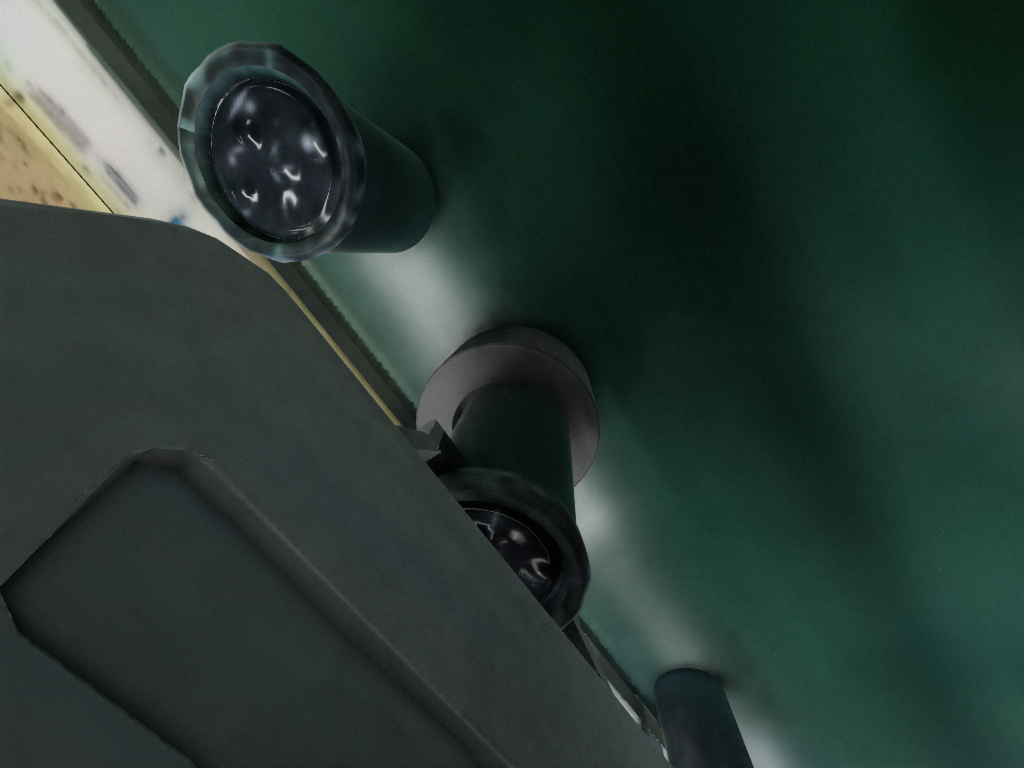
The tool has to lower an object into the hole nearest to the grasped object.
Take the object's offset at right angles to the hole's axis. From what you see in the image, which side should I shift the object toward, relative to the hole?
The left
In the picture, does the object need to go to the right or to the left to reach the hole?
It needs to go to the left.
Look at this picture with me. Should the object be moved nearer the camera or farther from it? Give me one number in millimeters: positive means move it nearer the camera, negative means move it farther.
-6 mm
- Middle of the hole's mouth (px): (505, 433)
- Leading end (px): (515, 430)
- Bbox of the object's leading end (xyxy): [463, 381, 567, 474]
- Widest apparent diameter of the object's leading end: 105 px
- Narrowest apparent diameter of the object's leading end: 93 px
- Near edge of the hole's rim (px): (517, 383)
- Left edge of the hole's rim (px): (452, 419)
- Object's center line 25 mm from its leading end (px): (509, 453)
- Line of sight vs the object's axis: 27.9°
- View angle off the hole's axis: 28.6°
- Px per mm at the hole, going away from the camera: 1.6
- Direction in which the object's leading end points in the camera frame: [0.12, -0.34, 0.93]
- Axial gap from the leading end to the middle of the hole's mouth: 4 mm
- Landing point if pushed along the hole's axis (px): (516, 426)
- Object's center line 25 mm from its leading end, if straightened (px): (509, 453)
